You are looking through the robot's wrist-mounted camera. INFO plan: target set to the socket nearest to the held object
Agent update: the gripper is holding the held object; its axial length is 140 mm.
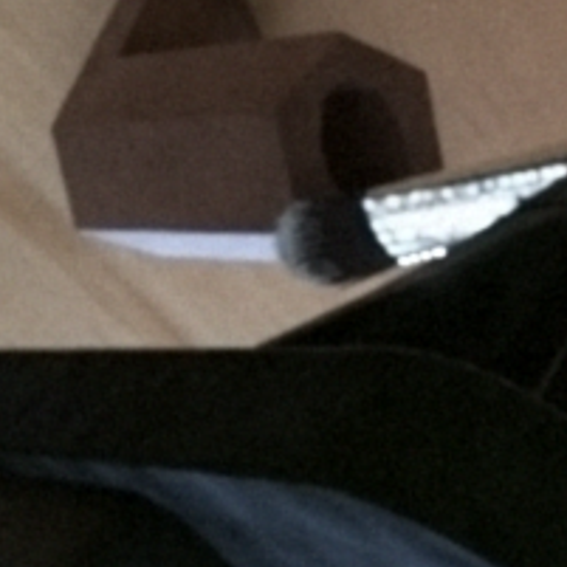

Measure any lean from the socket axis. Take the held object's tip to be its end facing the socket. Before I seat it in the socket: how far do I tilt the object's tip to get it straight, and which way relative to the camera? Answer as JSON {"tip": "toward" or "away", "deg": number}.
{"tip": "away", "deg": 6}

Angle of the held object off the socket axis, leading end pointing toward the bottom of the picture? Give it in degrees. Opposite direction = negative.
12

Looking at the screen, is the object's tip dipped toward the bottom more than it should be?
Yes

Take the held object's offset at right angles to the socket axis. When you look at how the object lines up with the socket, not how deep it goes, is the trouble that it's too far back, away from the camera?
No

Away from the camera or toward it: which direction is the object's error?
Toward the camera.
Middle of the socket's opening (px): (365, 149)
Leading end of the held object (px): (283, 257)
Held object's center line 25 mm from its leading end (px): (470, 208)
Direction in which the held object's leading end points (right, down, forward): [-0.78, 0.20, 0.60]
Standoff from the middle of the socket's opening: 3.8 mm
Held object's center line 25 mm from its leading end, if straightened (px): (457, 264)
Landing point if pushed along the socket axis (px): (260, 256)
